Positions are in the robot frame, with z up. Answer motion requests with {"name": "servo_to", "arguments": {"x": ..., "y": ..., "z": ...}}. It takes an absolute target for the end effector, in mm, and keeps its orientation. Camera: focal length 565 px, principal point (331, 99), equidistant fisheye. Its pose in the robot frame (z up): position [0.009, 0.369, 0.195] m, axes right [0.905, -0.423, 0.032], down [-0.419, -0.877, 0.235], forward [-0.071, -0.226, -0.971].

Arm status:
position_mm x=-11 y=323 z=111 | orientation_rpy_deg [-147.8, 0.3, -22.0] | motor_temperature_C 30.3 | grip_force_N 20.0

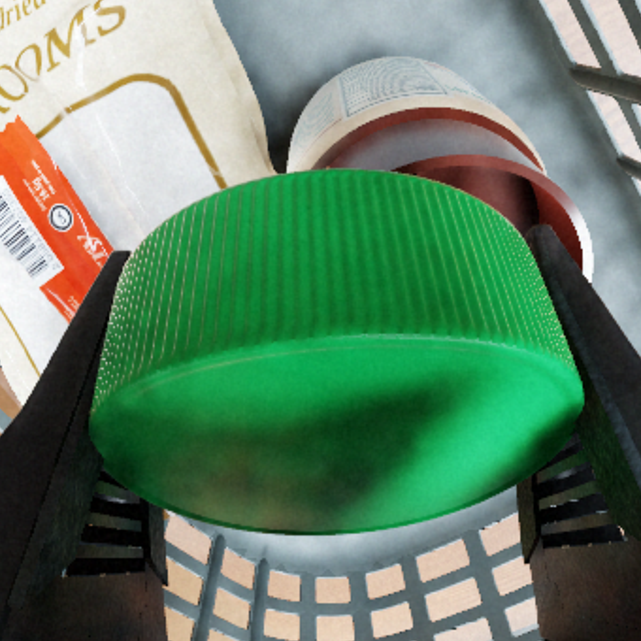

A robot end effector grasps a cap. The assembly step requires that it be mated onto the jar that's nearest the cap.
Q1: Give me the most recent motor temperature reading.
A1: 30.3 C

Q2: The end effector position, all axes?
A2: x=-11 y=323 z=111

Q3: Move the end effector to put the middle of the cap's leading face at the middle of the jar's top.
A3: {"name": "servo_to", "arguments": {"x": 8, "y": 311, "z": 99}}
